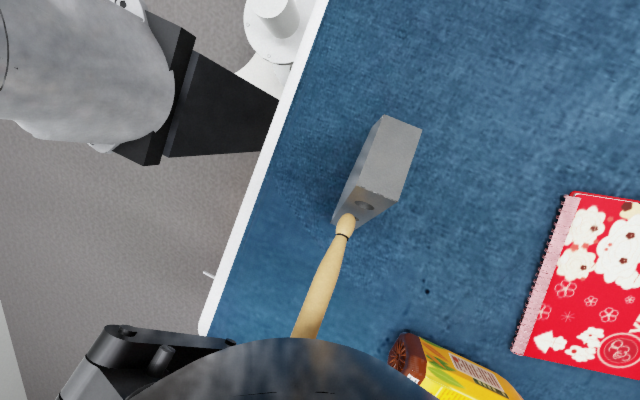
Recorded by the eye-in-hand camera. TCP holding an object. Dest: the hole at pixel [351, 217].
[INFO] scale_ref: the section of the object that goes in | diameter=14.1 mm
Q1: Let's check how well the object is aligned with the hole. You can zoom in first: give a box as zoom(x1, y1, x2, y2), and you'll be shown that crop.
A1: zoom(290, 160, 410, 280)
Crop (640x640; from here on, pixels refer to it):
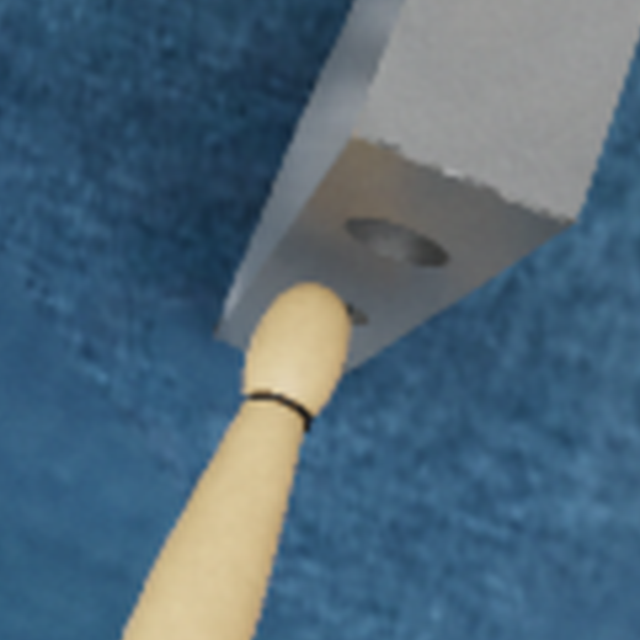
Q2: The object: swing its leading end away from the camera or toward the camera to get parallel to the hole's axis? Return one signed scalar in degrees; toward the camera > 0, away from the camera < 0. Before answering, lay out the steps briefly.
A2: If it were straight, the object would be seen about 76° from end-on
It's seen about 61° from end-on
Its back end leans 76 - 61 = 15° toward the camera, so its leading end points away from the camera
=> 15
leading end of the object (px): [321, 290]
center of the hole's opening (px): [327, 306]
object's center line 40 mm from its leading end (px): [231, 525]
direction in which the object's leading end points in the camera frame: [0.37, -0.79, 0.49]
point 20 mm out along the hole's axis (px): [286, 413]
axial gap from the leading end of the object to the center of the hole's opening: 4.7 mm
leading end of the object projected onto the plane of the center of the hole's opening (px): [332, 262]
